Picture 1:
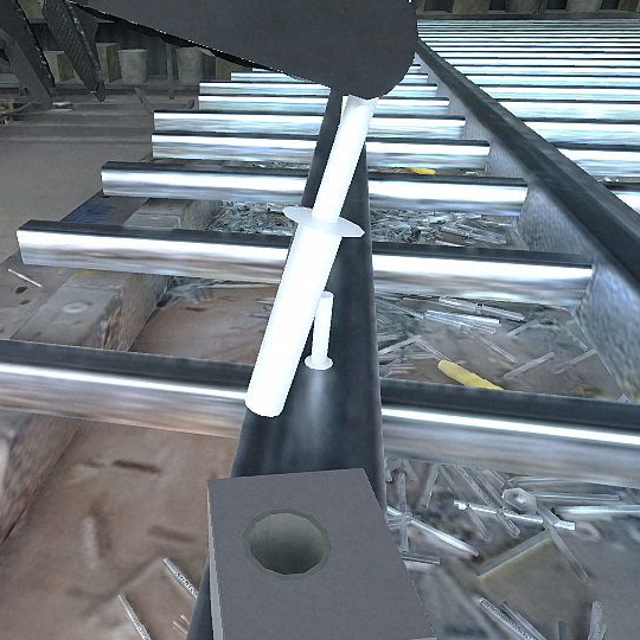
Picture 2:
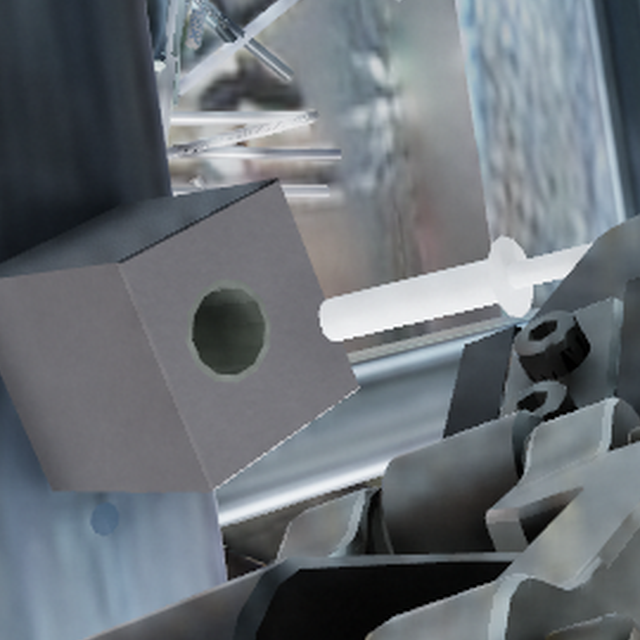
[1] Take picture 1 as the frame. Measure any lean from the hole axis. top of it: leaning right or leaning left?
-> right
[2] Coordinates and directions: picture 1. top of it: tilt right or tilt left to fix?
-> left
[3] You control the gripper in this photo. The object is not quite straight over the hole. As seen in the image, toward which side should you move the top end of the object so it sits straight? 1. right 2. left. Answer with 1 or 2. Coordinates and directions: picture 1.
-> 2
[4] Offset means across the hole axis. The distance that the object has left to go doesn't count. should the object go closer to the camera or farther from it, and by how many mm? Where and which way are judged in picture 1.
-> closer to the camera, 0.9 mm
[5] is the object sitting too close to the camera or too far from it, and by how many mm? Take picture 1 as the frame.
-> too far from the camera, 0.9 mm
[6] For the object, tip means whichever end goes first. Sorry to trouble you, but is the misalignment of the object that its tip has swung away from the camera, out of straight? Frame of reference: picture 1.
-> No
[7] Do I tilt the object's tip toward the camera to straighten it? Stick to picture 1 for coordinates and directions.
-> No.
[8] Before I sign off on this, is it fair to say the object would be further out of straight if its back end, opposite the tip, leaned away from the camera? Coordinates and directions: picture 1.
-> Yes
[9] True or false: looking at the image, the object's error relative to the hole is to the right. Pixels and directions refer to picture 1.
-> False
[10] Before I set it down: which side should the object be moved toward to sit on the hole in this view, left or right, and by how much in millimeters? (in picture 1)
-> Right, 4.1 millimeters
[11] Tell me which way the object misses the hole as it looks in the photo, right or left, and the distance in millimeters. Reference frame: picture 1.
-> Left, 4.1 millimeters
